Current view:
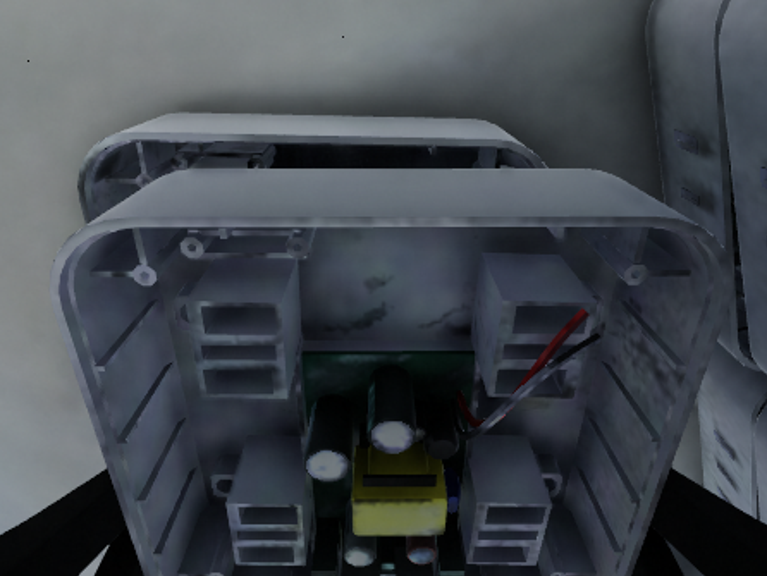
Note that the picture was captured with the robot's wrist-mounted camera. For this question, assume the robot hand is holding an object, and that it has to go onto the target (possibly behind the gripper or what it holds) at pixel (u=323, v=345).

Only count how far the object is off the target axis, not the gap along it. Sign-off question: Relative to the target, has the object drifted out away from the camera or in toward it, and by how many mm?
Out away from the camera, 2.5 mm
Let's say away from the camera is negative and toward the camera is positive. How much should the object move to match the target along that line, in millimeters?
+2.5 mm
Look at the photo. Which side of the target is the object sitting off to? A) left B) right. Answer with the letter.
B
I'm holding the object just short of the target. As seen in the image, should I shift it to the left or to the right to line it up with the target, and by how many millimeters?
To the left, 14.3 mm
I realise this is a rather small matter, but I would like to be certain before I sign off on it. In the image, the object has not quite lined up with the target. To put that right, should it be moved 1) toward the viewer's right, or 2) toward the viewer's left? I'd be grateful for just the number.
2
